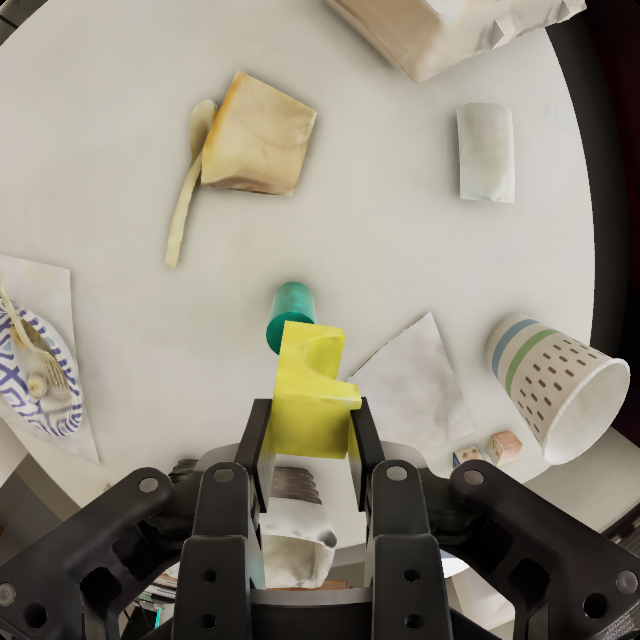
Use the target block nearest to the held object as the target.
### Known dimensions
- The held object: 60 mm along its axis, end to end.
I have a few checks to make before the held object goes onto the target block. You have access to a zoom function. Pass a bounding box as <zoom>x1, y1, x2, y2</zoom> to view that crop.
<zoom>210, 290, 400, 480</zoom>
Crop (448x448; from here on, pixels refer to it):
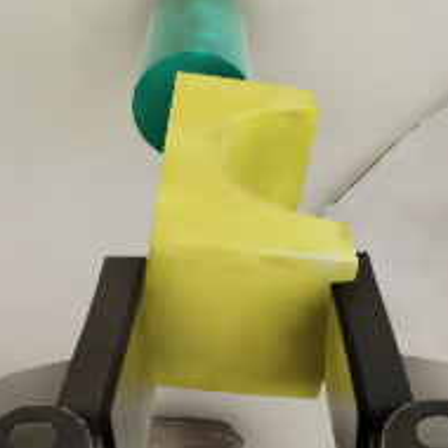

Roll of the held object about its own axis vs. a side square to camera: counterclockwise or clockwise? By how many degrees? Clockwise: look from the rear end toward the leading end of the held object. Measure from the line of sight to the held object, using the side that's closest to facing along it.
9.5° clockwise

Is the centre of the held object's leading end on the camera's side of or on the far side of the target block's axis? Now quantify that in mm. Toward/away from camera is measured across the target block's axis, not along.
3 mm to the far side

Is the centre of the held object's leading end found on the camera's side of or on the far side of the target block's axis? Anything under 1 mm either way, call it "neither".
Far side

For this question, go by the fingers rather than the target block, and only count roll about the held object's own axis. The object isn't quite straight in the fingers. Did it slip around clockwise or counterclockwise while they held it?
It slipped around clockwise, 10.2 degrees.

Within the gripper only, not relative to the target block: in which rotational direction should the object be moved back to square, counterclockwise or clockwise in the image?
Counterclockwise

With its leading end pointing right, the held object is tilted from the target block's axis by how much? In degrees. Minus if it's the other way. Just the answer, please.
1.1

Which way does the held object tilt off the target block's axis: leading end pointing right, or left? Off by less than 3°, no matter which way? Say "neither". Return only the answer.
neither
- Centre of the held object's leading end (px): [235, 140]
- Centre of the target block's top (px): [193, 109]
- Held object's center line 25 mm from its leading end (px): [237, 202]
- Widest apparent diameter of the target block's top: 124 px
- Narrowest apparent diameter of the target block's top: 112 px
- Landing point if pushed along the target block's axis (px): [234, 121]
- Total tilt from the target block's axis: 1.1°
